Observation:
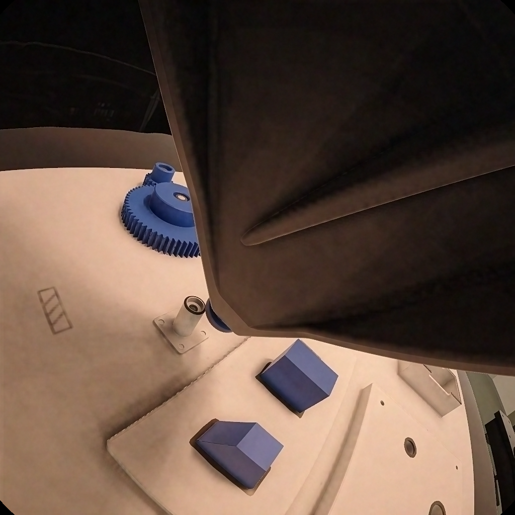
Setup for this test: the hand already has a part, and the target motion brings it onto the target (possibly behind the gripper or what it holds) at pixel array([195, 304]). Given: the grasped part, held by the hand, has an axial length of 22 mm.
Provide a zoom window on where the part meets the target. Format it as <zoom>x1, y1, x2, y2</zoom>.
<zoom>160, 260, 270, 370</zoom>
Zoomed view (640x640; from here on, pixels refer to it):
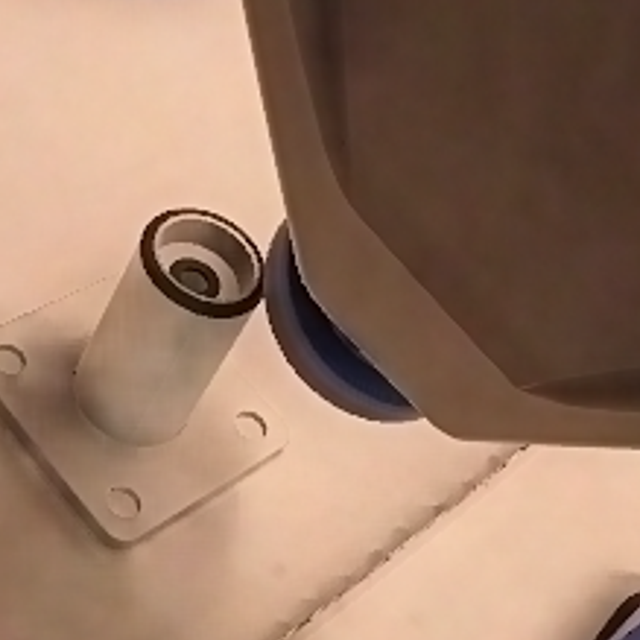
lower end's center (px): (376, 303)
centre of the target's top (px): (207, 257)
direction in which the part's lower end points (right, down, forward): [-0.55, 0.47, 0.69]
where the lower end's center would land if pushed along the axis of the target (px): (340, 354)
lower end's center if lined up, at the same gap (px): (237, 202)
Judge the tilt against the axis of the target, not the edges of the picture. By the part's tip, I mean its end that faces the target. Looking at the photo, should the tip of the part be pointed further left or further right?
It should be pointed further right.
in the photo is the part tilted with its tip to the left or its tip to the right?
left
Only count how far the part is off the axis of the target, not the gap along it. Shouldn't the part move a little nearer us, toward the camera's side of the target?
No
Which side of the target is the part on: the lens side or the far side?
the lens side
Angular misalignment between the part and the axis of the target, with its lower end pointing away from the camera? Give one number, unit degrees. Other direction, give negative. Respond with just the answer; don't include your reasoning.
18
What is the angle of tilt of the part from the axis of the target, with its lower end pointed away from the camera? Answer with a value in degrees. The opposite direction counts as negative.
18
